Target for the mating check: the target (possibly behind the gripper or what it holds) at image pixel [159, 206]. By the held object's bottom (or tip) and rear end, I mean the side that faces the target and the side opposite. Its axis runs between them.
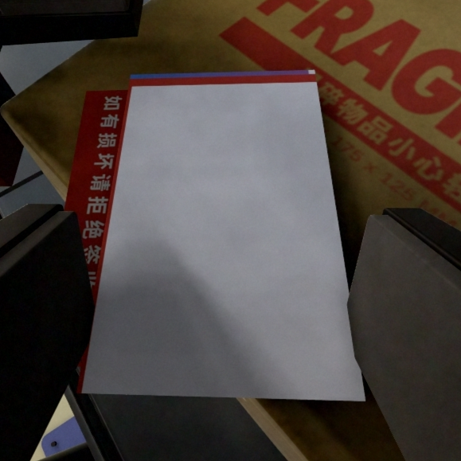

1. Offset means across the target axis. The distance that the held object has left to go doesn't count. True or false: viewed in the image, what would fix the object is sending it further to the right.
False
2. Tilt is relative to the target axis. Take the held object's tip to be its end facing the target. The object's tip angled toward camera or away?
toward
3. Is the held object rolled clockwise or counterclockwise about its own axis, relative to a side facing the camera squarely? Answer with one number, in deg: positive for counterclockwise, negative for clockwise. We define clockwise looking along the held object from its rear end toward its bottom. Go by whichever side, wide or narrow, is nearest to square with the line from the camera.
-1
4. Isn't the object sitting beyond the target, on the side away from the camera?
No
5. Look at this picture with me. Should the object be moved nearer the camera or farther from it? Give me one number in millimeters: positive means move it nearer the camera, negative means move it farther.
-6 mm
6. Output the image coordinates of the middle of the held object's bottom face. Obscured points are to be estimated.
(219, 198)
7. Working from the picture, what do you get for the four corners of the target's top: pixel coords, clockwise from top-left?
(85, 90), (254, 85), (265, 371), (33, 367)
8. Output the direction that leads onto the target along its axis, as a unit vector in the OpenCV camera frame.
[0.06, 0.34, 0.94]
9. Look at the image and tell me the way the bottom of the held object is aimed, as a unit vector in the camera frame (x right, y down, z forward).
[0.05, 0.40, 0.91]
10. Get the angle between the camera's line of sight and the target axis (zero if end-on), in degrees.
32
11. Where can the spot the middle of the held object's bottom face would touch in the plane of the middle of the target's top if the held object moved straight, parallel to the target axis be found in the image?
(220, 215)
